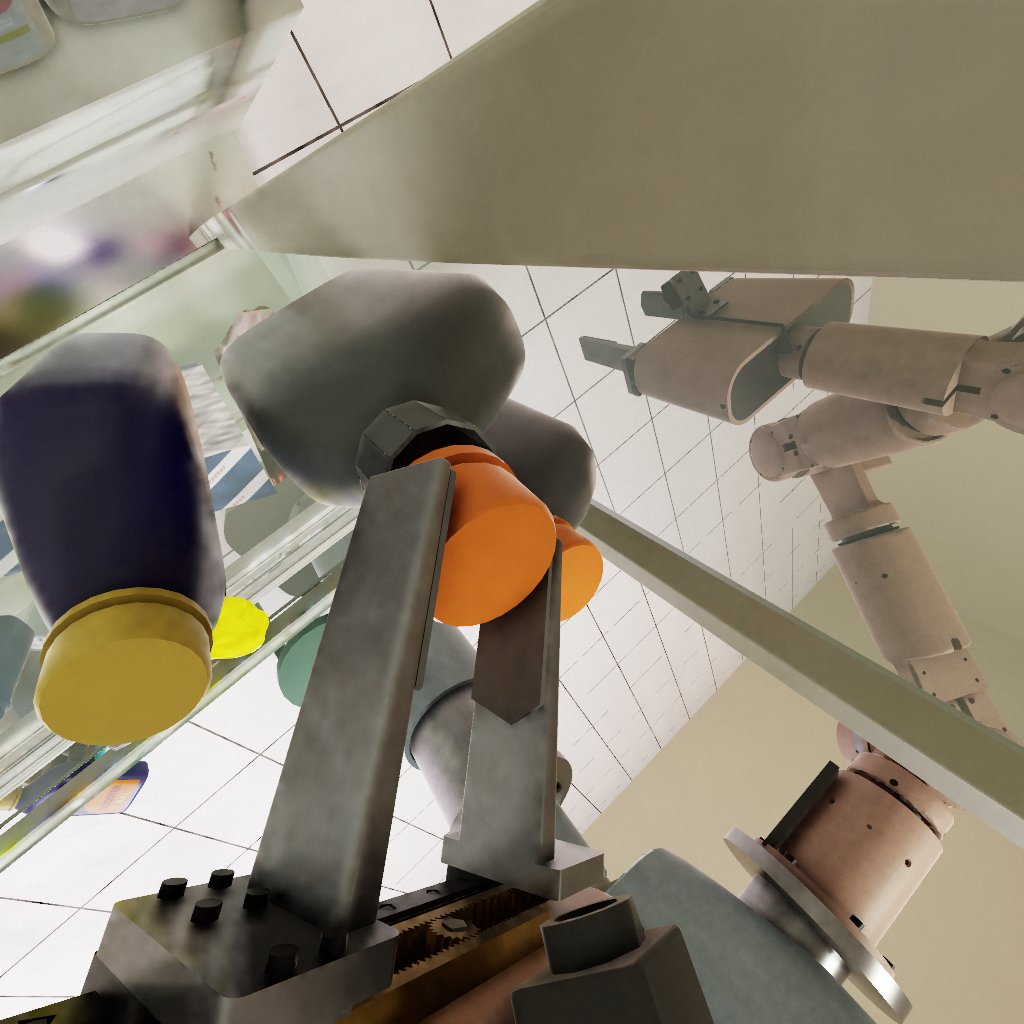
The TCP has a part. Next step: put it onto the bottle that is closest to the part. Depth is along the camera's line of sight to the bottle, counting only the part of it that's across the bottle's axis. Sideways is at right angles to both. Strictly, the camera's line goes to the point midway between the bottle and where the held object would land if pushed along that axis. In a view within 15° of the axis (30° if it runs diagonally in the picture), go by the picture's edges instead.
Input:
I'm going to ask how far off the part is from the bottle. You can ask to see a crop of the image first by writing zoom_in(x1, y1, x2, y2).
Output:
zoom_in(340, 390, 620, 670)
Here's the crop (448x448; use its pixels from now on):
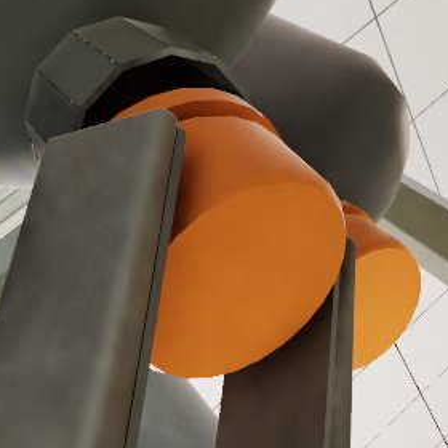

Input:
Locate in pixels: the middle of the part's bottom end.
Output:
(173, 196)

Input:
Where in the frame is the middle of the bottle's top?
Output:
(167, 150)

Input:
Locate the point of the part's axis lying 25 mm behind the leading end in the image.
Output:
(238, 274)

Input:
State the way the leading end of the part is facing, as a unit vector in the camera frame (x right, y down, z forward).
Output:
[-0.53, -0.52, 0.67]

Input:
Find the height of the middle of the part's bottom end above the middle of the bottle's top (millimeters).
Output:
5 mm

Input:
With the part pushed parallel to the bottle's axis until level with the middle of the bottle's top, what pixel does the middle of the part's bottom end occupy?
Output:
(161, 186)

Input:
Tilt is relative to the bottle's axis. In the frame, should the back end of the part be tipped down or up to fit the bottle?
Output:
up

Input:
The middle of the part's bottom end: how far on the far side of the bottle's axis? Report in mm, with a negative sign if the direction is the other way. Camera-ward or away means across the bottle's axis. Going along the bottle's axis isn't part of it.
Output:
5

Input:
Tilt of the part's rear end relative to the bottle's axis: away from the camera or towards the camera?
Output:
Away

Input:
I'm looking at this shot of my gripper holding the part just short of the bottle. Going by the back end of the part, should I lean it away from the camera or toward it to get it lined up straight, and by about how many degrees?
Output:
Toward the camera, 6°
